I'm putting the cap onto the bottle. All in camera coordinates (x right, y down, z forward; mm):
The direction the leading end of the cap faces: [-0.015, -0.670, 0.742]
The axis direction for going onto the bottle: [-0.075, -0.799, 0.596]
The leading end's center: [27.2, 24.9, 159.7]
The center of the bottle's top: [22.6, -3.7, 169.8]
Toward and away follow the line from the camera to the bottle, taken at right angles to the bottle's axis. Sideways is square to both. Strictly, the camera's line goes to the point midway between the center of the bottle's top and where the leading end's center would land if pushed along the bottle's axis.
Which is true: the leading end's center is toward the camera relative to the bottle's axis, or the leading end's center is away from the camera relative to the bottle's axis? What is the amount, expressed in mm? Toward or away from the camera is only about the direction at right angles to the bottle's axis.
Away, 9.3 mm

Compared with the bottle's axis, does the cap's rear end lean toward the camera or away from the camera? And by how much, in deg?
Toward, 12 degrees

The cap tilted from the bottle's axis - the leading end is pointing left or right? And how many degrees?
Right, 1 degree

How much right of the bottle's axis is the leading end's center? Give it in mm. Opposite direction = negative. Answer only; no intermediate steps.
+0.4
